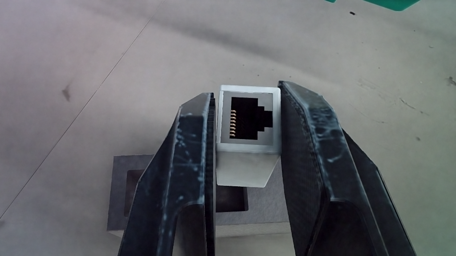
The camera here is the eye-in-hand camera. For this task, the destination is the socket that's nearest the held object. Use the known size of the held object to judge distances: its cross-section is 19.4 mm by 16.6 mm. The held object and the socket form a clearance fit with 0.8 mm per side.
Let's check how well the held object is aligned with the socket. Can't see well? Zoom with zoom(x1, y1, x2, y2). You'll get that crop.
zoom(180, 50, 360, 230)
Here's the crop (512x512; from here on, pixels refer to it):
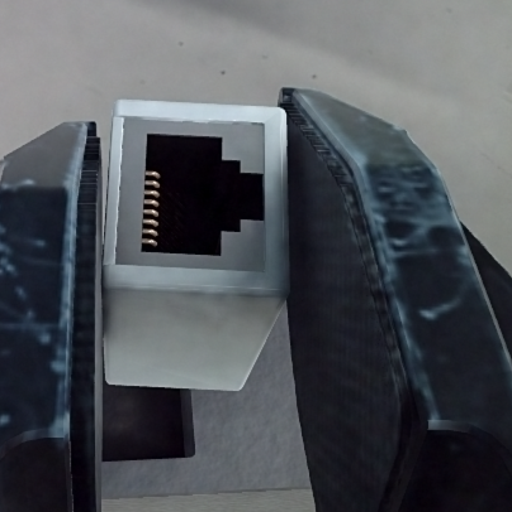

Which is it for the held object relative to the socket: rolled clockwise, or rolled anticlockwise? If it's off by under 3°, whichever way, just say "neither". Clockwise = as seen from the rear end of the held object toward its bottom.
Clockwise

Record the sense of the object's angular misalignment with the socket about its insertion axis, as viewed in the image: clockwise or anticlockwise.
clockwise

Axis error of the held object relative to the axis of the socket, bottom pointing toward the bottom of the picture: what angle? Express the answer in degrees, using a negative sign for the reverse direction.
-1

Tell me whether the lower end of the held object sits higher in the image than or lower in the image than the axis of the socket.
Higher

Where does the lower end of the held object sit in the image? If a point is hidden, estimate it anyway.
[176, 313]

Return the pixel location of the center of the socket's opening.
[133, 392]

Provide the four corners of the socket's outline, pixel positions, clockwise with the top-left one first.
[73, 331], [185, 326], [195, 457], [76, 463]

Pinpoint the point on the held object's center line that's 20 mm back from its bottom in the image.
[186, 252]

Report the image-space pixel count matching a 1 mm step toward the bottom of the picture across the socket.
6.2

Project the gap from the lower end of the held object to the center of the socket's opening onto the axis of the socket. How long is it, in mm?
Hard to tell when looking along the axis: about 27 to 43 mm. A side view would settle it.

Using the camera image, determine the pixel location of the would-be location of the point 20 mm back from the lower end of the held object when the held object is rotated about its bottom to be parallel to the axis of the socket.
[187, 251]

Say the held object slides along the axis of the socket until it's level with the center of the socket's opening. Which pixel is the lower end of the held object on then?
[163, 383]
